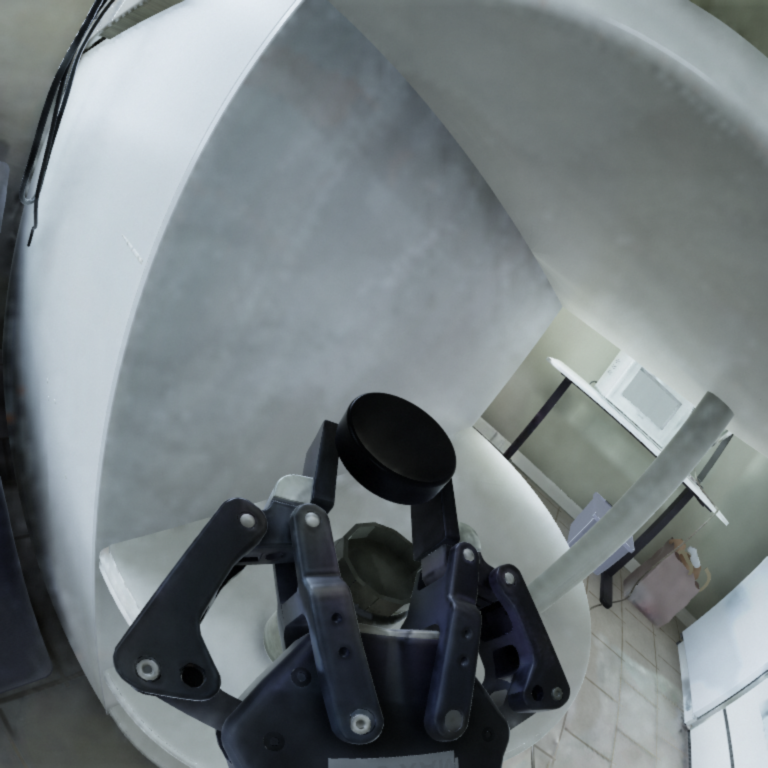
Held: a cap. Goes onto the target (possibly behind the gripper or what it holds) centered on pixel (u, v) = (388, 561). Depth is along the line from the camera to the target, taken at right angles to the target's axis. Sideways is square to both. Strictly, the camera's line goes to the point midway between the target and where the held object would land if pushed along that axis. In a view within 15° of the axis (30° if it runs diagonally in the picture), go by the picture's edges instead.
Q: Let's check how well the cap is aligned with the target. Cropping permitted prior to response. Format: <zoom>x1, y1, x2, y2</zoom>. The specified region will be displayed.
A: <zoom>240, 360, 530, 650</zoom>
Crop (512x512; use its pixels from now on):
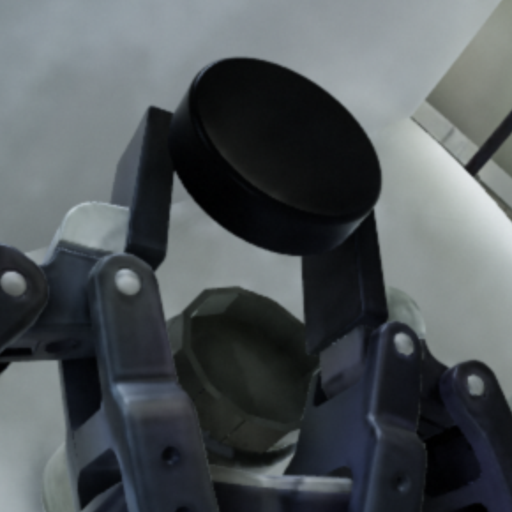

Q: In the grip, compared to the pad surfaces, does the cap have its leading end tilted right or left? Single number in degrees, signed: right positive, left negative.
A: 0
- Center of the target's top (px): (262, 355)
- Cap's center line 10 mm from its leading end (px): (288, 137)
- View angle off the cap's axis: 52°
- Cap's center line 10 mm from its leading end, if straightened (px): (290, 134)
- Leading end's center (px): (265, 168)
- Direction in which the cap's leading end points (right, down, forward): [-0.46, 0.74, 0.49]

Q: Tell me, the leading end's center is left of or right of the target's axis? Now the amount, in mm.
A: 26 mm left
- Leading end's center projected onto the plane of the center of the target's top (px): (195, 259)

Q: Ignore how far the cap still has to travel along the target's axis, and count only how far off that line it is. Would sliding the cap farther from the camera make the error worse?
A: Yes

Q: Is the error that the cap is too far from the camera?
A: Yes
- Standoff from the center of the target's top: 31 mm

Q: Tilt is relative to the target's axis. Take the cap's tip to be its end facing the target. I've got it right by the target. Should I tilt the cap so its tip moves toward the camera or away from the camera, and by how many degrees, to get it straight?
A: Tip toward the camera, 10°

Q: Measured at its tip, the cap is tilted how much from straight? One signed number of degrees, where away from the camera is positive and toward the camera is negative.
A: +10°
